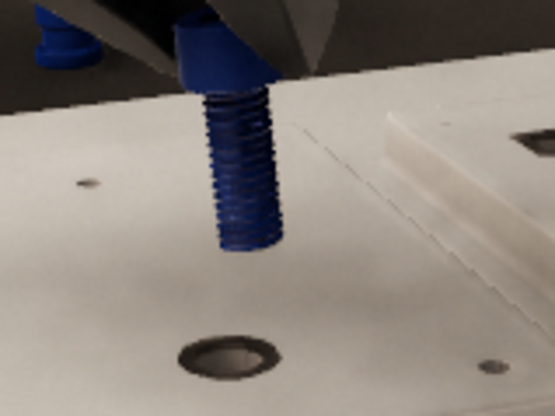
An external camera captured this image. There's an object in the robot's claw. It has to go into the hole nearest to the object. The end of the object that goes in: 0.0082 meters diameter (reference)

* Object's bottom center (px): (251,241)
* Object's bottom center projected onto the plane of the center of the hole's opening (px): (253,334)
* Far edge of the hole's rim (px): (228,342)
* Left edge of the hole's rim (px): (192,357)
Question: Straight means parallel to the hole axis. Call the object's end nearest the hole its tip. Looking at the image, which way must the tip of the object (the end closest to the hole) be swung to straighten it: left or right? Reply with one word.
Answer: left
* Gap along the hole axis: 12 mm
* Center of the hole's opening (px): (228,356)
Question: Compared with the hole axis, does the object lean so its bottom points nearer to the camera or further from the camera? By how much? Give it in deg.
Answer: 3° nearer
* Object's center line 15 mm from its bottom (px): (238,123)
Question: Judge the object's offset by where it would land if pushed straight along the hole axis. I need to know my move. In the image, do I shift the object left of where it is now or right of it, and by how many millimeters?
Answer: Left of it, 3 mm
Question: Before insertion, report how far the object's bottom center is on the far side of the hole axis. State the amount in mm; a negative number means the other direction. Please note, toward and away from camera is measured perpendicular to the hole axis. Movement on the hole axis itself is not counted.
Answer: 7
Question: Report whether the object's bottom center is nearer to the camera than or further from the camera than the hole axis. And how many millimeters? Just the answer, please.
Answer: 7 mm further
